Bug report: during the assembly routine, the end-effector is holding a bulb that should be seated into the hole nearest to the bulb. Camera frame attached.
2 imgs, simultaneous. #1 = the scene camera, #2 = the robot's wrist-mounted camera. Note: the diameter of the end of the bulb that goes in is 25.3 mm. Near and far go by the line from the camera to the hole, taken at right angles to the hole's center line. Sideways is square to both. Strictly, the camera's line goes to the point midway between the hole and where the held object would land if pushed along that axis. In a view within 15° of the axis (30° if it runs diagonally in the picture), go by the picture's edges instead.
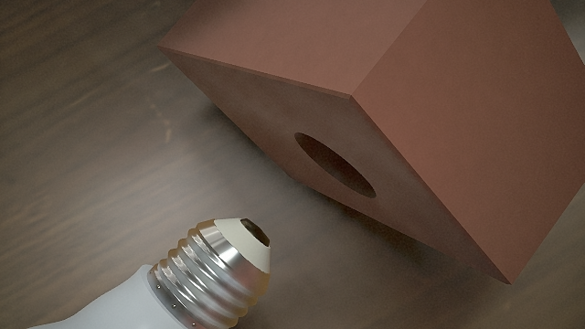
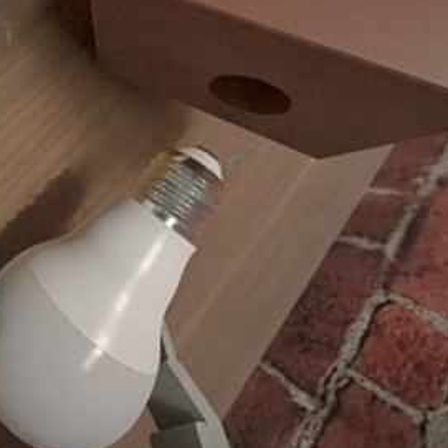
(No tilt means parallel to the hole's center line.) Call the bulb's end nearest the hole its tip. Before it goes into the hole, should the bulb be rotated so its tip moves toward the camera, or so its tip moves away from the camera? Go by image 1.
It should be rotated so its tip moves away from the camera.
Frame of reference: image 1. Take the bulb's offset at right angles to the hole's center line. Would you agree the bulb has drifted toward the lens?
No
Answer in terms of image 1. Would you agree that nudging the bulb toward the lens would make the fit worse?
No
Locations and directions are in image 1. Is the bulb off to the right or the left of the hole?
It's off to the left.
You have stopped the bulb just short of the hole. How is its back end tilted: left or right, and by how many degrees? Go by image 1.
Left, 5.2°
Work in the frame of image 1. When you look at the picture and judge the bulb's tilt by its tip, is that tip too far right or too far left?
The tip is too far right.
